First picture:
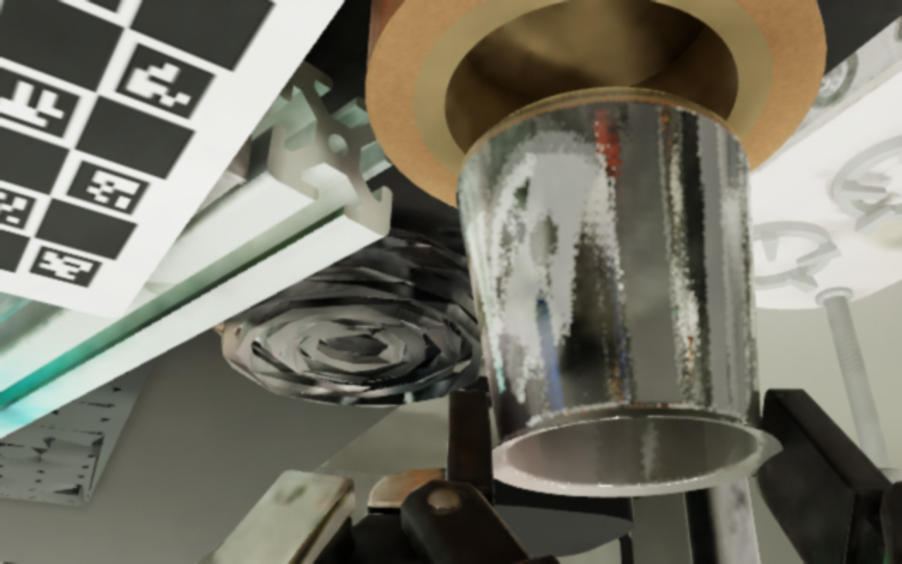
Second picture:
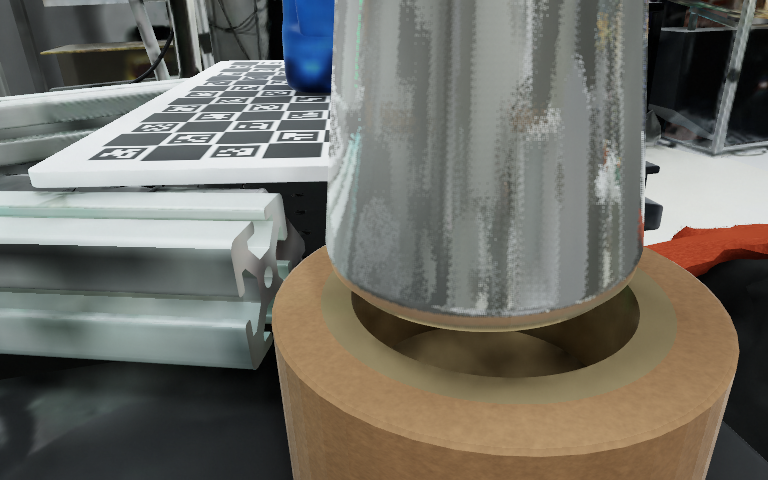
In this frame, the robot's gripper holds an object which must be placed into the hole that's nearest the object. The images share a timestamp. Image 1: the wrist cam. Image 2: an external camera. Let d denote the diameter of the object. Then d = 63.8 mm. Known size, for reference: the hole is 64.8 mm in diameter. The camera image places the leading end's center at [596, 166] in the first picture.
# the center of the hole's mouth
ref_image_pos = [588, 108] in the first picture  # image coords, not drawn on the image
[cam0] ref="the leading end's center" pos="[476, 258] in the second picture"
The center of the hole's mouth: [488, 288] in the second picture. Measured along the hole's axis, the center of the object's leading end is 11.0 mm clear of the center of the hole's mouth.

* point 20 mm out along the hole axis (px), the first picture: [595, 180]
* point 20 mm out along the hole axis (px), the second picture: [492, 208]
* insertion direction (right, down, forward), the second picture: [0.03, 0.91, 0.41]
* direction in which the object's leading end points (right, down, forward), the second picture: [0.06, 0.90, 0.43]
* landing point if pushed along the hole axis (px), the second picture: [474, 302]
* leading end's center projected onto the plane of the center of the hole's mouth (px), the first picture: [593, 128]
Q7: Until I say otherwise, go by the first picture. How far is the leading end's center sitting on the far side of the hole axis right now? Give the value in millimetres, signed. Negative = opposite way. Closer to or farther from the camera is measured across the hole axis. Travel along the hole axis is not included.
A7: 7.3
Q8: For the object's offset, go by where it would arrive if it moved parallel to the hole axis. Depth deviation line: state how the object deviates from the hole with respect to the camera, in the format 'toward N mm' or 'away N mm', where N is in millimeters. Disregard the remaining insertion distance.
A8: away 7.3 mm
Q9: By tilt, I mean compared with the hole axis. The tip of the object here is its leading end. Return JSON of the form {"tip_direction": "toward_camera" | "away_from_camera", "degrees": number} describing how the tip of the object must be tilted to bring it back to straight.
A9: {"tip_direction": "away_from_camera", "degrees": 2}
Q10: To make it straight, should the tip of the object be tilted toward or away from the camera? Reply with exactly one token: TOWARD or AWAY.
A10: AWAY
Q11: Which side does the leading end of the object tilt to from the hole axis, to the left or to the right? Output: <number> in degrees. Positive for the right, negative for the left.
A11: 0
